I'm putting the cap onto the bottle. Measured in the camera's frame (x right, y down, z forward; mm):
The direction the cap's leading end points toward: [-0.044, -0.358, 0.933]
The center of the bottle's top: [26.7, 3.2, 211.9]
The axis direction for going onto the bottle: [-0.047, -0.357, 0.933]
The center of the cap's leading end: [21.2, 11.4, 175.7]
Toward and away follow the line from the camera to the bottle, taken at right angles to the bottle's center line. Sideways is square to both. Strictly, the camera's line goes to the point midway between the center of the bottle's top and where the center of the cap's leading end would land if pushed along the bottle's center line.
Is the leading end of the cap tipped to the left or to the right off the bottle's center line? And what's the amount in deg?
0°
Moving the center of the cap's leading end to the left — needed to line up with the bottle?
No
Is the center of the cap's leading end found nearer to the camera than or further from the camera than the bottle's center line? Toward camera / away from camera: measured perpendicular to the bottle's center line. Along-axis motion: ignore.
Nearer
